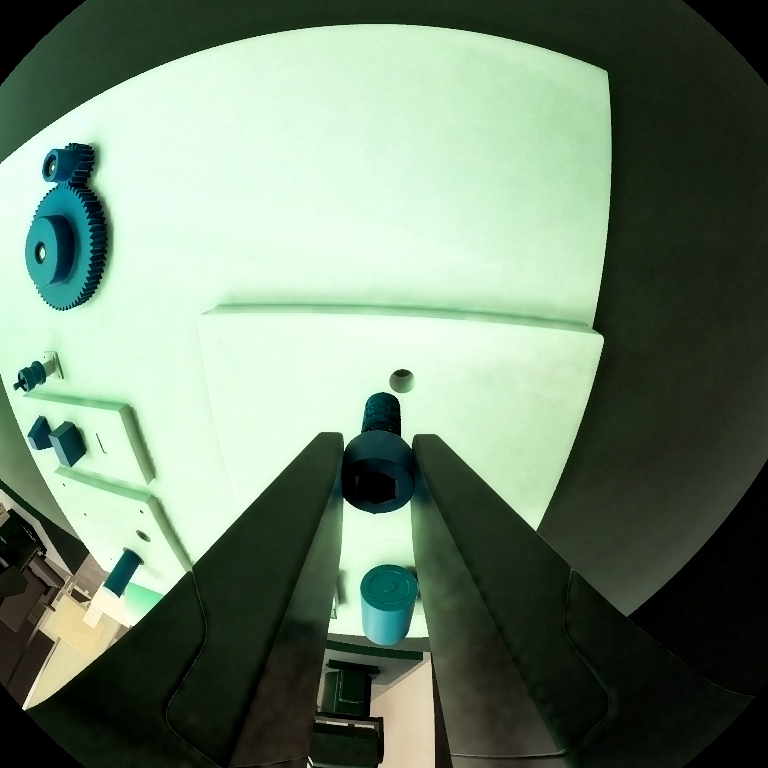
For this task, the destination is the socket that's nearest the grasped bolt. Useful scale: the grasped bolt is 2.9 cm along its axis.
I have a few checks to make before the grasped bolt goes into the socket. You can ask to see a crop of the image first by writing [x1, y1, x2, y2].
[250, 250, 530, 530]
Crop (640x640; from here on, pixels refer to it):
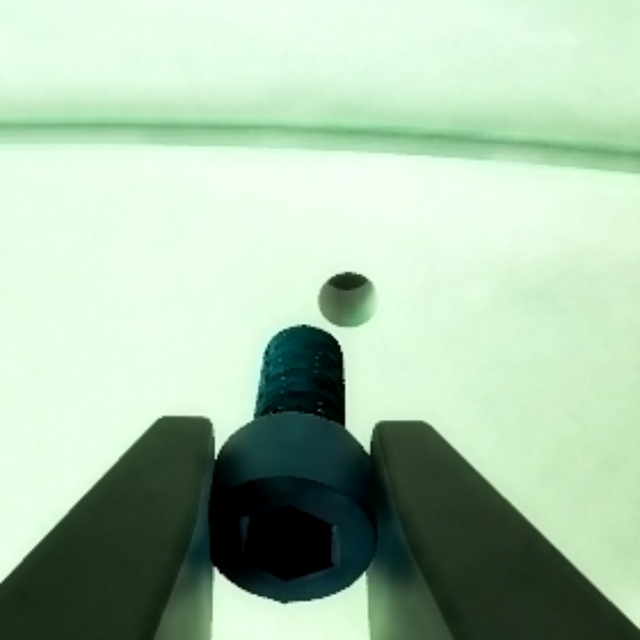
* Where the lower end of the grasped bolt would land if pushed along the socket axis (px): (311, 240)
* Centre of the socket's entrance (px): (348, 300)
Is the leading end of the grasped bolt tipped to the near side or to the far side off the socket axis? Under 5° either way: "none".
none
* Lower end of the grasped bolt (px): (303, 357)
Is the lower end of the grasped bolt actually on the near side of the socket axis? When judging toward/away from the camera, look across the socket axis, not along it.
Yes
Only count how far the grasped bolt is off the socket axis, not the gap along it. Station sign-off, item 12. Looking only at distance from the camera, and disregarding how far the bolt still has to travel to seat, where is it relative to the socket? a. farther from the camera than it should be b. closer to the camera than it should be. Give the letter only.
b
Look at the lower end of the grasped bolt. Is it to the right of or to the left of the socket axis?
Left
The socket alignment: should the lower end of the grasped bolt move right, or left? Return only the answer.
Right
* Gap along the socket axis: 35.0 mm
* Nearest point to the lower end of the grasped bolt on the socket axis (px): (355, 434)
